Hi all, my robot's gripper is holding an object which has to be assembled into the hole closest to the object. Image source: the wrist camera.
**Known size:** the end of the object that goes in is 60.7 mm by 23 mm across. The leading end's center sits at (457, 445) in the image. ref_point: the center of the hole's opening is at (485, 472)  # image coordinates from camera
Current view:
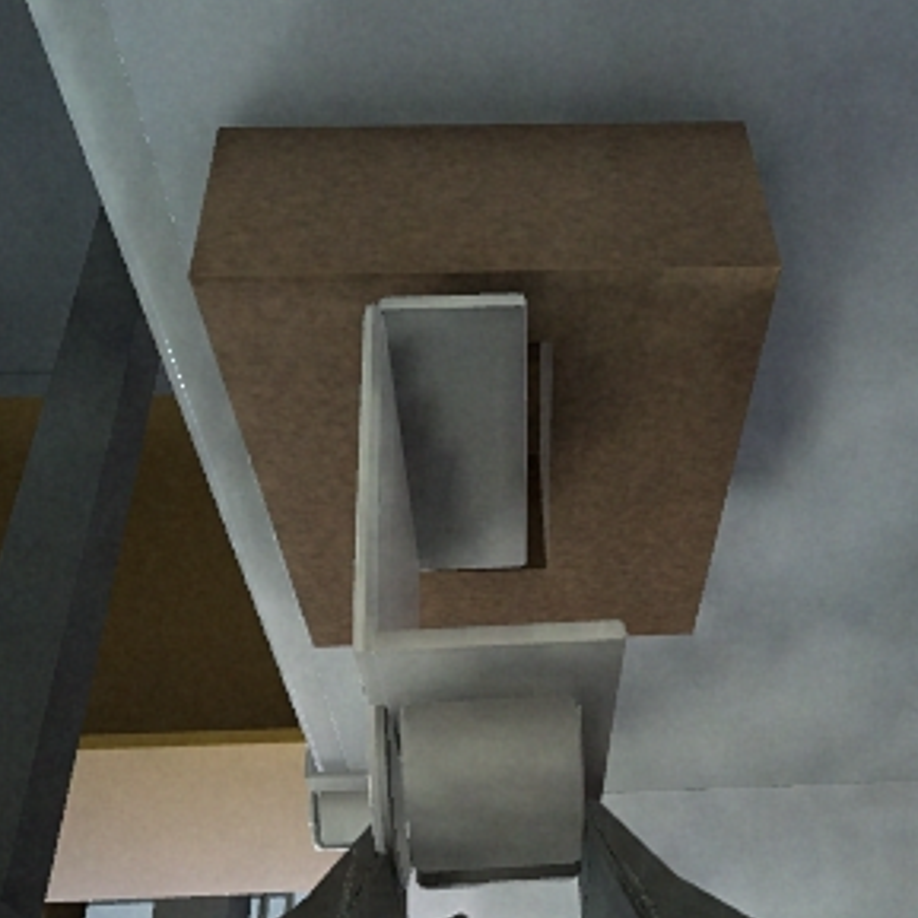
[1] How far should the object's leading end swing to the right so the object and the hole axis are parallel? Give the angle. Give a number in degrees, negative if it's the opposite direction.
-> 1
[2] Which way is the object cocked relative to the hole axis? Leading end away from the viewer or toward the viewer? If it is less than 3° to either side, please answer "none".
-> none
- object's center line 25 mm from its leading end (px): (461, 564)
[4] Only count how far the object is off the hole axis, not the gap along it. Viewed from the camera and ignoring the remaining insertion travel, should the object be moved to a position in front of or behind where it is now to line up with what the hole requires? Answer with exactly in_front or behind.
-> behind
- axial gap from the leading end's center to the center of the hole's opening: 12.7 mm
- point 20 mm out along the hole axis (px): (487, 555)
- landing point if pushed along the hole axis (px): (456, 391)
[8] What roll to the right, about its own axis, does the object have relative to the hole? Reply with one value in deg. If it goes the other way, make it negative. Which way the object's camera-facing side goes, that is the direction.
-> 0
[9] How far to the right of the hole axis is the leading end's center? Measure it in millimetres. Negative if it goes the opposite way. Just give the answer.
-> -4.9
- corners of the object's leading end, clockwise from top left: (363, 295), (526, 290), (525, 555), (405, 560)
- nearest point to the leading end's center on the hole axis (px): (486, 524)
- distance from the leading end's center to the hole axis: 21.0 mm
